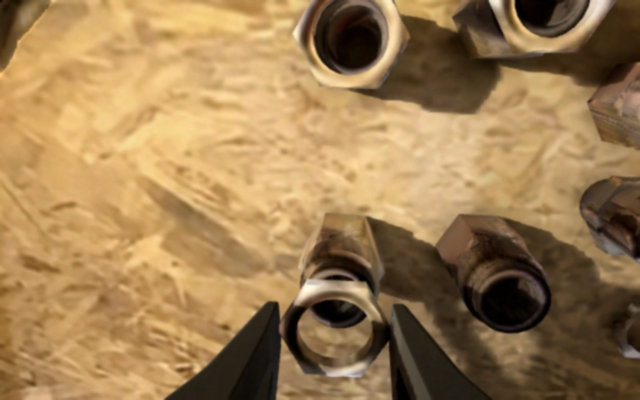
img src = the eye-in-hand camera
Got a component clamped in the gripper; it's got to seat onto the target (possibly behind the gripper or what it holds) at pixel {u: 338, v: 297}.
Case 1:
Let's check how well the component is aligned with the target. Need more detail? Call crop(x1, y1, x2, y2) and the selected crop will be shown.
crop(230, 210, 410, 390)
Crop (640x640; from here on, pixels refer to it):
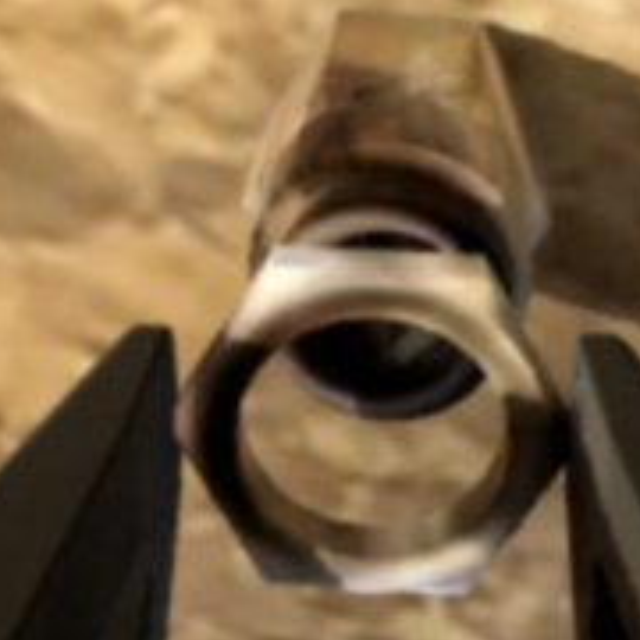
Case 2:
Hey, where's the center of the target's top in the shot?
(386, 310)
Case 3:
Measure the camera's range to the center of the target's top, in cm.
13.4 cm
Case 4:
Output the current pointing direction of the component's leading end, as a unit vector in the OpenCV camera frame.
[0.05, -0.26, 0.97]
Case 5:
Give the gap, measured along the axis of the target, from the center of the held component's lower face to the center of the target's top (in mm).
18.7 mm
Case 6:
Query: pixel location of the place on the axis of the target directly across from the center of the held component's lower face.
(374, 433)
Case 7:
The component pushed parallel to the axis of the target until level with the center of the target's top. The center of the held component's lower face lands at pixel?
(384, 290)
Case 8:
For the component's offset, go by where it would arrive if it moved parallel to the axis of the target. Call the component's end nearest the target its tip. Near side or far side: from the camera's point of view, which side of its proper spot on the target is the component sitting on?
Near side
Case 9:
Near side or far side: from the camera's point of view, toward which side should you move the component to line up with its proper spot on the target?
Far side
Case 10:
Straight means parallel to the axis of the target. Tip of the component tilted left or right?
Left
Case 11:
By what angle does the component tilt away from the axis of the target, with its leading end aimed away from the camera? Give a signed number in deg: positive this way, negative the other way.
0.5
